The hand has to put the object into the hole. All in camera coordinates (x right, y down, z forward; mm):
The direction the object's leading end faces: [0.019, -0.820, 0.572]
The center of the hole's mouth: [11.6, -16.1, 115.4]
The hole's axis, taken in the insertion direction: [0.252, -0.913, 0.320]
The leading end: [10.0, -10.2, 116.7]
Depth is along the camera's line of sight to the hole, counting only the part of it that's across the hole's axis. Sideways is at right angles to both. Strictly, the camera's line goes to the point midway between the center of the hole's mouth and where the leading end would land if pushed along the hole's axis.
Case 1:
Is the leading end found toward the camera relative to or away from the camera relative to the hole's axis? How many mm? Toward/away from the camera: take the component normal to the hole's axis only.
Away, 3.2 mm
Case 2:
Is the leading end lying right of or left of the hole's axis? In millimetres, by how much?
Left, 0.1 mm
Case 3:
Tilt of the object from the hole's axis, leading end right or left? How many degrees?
Left, 12.6°
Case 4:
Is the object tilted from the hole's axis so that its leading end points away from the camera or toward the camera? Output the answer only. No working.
Away
